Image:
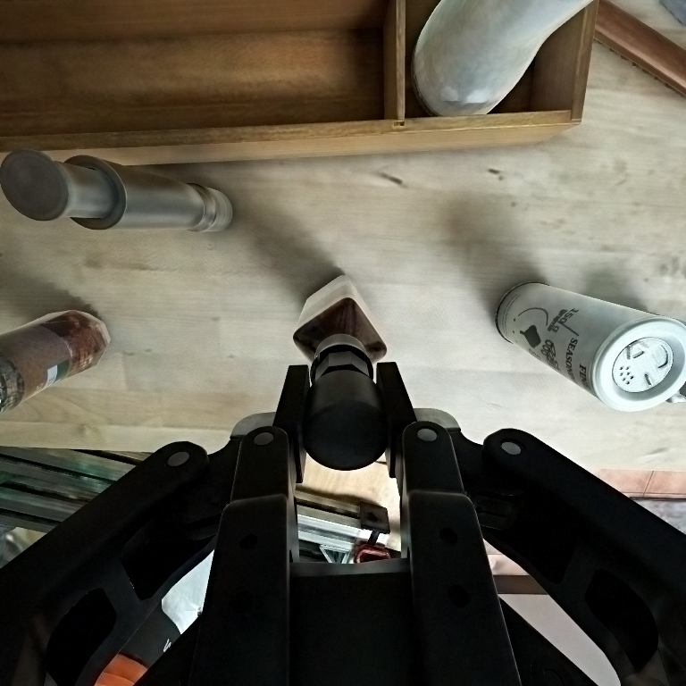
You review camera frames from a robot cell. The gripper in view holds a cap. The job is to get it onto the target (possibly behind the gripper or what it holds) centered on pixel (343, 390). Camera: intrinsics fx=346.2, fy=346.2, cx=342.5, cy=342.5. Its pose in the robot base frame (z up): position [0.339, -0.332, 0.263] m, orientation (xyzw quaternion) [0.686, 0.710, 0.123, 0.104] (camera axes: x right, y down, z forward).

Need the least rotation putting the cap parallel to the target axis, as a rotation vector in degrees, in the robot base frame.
[0, -7, 0]
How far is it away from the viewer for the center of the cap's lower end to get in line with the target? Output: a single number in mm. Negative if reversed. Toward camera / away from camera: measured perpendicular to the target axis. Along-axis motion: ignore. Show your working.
Leading end at (344, 403), target at (343, 390)
Gap along the axis ≈ 10.1 mm
Pushed straight on, it lands at (343, 390)
Its miss has a component of 0.4 px toward the viewer
Scale that way ≈ 2.41 px/mm
Offset = 0.4 / 2.41 = 0.2 mm
=> 0.2
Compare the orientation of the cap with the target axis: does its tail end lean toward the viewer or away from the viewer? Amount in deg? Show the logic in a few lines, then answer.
Leading end at (344, 403)
10 mm back along its center line: (344, 421)
If it were straight, that would be at (345, 418)
The difference has a component of 3.5 px away from the viewer
At about 2.73 px/mm, that's 3.5 / 2.73 = 1.3 mm
Its tail end leans asin(1.3 / 10) = 7° that way, so its leading end points toward the viewer
=> away, 7°
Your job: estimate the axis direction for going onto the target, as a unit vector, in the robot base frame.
[0.00, 0.00, -1.00]
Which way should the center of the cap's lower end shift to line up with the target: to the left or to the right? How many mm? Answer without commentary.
left, 0.2 mm
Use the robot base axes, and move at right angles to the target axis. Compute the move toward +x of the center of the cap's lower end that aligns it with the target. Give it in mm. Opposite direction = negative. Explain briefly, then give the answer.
Move to the right ≈ -0.2 mm, along [-0.08, 1.00, 0.00]
Move away from the viewer ≈ 0.2 mm, along [1.00, 0.08, 0.00]
x: -0.2 × -0.08 + 0.2 × 1.0 = 0.2 mm
=> 0.2
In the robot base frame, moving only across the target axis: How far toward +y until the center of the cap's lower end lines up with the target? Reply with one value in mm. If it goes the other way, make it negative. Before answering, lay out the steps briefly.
Move to the right ≈ -0.2 mm, along [-0.08, 1.00, 0.00]
Move away from the viewer ≈ 0.2 mm, along [1.00, 0.08, 0.00]
y: -0.2 × 1.0 + 0.2 × 0.08 = -0.2 mm
=> -0.2
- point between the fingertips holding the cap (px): (344, 386)
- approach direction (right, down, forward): [-0.02, -0.32, 0.95]
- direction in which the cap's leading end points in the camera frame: [-0.02, -0.44, 0.90]
